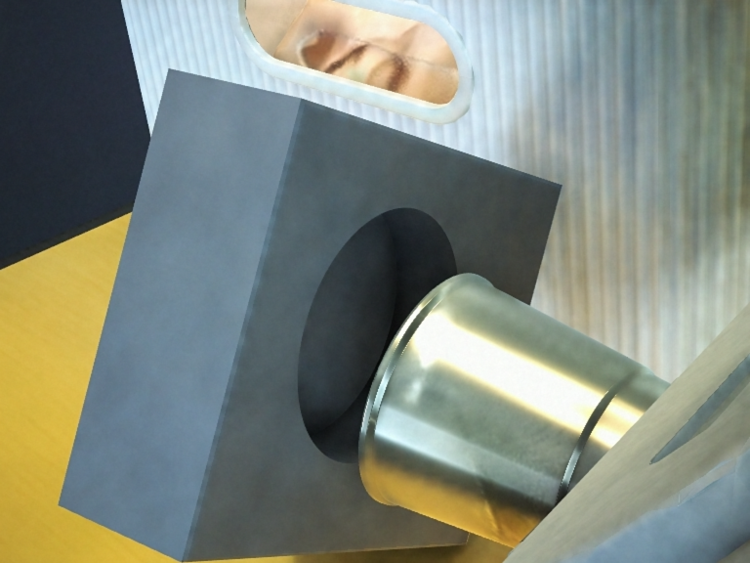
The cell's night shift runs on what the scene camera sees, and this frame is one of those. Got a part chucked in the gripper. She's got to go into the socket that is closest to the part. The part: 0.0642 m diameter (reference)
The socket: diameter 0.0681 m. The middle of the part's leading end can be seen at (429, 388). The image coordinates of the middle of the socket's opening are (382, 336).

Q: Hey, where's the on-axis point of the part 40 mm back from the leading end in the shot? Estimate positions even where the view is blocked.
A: (562, 447)

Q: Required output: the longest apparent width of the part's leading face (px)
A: 247 px

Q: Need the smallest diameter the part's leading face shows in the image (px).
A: 106 px

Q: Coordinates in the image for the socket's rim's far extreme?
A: (447, 359)

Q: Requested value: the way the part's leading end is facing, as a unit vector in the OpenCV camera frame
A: [-0.81, -0.34, 0.48]

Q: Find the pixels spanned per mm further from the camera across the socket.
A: 2.1

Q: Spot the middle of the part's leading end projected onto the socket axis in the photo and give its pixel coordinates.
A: (417, 348)

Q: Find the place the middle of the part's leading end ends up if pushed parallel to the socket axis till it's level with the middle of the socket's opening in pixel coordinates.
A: (395, 376)

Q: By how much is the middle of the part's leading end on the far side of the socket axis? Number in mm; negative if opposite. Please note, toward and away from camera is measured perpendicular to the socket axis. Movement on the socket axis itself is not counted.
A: 11.8

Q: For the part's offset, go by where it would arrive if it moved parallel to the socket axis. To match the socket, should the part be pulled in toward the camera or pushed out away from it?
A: Pulled in

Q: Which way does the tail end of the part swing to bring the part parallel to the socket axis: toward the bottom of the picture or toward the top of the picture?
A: Up

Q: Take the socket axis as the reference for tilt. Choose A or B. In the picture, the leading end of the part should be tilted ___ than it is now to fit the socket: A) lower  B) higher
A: A

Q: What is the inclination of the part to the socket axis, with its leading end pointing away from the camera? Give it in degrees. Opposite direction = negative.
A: -6

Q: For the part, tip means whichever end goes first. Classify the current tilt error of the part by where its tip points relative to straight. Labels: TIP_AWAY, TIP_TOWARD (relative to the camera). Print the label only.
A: TIP_TOWARD

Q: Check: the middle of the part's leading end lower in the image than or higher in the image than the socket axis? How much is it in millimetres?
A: Lower, 8.9 mm
